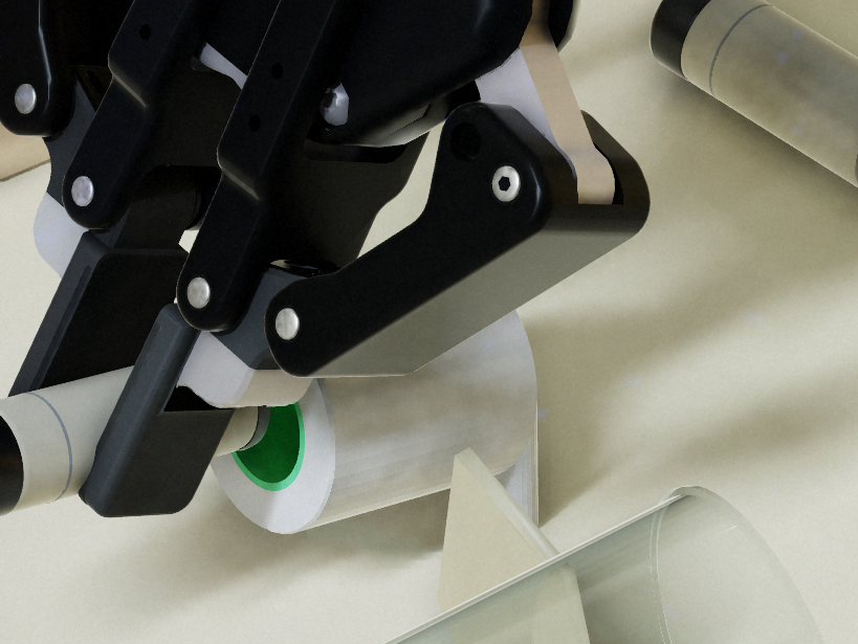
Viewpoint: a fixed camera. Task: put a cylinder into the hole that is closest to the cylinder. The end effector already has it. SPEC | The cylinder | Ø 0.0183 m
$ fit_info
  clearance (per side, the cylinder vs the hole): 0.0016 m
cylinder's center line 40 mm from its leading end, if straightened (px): [36, 447]
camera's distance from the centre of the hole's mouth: 69.6 cm
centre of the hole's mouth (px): [261, 420]
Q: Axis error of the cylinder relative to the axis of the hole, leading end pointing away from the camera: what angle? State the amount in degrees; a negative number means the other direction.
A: 4
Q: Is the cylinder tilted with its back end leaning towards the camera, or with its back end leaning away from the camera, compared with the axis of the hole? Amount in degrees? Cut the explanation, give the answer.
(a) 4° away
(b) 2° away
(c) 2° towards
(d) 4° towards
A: d
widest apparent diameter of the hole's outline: 128 px
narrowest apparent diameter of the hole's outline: 71 px
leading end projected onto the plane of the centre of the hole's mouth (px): [257, 389]
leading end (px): [237, 395]
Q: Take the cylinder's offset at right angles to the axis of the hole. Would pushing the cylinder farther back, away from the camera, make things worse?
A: No
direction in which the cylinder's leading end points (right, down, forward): [0.72, -0.20, 0.66]
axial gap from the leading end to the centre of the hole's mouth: 4.3 mm
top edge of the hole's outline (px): [244, 358]
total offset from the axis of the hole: 5.3 mm
